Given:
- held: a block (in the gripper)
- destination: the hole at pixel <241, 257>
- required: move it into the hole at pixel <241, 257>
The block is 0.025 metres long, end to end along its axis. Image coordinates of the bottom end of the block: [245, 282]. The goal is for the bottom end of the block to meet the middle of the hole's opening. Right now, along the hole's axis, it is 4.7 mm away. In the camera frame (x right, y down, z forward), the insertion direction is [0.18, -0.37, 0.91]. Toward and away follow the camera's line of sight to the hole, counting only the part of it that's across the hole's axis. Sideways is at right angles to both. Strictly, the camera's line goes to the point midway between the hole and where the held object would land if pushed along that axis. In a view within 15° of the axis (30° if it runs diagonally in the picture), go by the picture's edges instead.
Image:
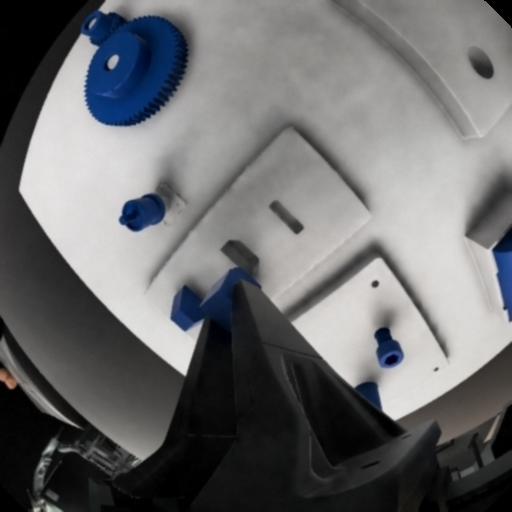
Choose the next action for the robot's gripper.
Shift the block 7 mm left and 8 mm toward the camera. Then slide it straight in.
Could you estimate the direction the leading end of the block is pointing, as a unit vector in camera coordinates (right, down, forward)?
[0.17, -0.41, 0.90]
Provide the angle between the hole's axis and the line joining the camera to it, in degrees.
26°
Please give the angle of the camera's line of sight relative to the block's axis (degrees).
33°
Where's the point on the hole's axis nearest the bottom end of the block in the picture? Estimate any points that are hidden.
[239, 261]
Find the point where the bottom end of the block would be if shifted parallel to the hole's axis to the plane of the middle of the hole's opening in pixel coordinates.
[247, 277]
